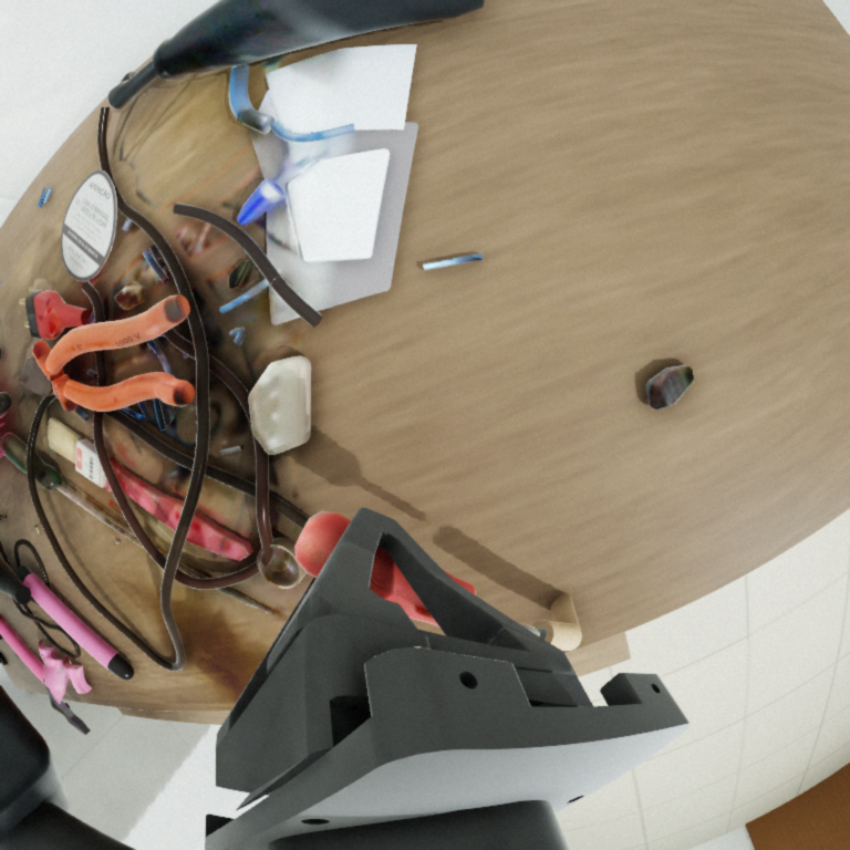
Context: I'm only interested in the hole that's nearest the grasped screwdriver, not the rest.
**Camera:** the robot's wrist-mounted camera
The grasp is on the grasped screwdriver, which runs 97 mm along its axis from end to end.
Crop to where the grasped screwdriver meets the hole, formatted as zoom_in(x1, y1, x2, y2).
zoom_in(490, 560, 610, 680)
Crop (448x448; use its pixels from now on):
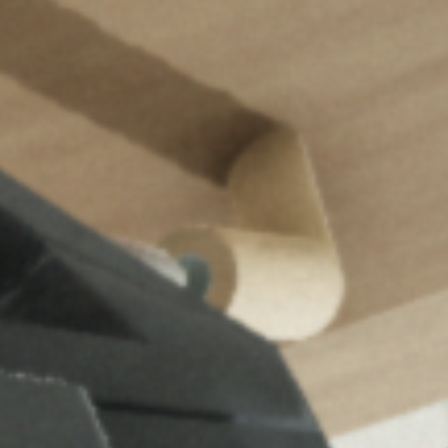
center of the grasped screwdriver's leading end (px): (182, 281)
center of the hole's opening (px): (188, 281)
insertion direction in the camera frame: [0.73, 0.41, 0.54]
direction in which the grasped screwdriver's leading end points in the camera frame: [0.86, 0.48, 0.16]
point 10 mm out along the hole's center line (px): (136, 276)
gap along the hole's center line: 5.6 mm
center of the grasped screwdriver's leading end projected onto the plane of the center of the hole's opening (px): (210, 283)
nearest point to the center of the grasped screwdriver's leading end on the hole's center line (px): (160, 278)

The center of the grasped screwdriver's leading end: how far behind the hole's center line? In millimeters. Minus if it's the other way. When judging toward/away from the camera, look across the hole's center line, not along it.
-2.8

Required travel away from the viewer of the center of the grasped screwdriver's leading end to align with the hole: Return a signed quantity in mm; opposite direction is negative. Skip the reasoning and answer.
+2.8

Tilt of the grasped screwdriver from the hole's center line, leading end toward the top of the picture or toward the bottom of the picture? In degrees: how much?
Can't tell exactly from this view: somewhere between 21° up and 18° down. I'd look again from closer, or from another side.

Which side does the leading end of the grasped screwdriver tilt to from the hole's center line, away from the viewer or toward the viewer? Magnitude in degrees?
Can't tell exactly from this view: somewhere between 52° toward and 13° toward. A closer look or another angle would help.
